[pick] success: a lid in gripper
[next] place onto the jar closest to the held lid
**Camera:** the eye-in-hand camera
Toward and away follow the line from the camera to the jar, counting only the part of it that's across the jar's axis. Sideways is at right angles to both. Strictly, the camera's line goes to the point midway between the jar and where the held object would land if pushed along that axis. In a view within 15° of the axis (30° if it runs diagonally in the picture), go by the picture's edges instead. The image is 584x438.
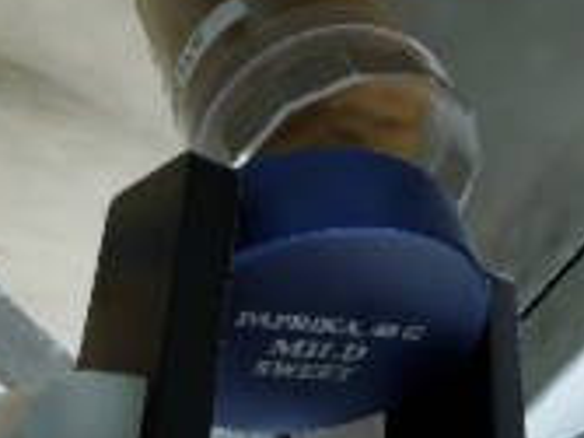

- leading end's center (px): [303, 270]
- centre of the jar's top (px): [356, 193]
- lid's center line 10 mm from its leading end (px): [316, 325]
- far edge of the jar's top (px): [394, 273]
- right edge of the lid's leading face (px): [458, 210]
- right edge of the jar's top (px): [478, 128]
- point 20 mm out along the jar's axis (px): [410, 283]
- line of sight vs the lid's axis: 51.4°
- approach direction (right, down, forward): [-0.30, -0.58, 0.76]
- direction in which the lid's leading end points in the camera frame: [-0.17, -0.68, 0.72]
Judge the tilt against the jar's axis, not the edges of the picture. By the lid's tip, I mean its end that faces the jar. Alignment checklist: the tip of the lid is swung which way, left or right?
right
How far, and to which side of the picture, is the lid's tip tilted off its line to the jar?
9.1° to the right
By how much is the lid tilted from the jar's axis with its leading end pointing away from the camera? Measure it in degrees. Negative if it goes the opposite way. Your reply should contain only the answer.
-2.6
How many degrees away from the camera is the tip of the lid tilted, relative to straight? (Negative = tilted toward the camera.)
-2.6°
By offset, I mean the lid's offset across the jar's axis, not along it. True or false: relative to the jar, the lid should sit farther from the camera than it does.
False
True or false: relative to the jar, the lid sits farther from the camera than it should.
True
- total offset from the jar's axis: 1.26 cm
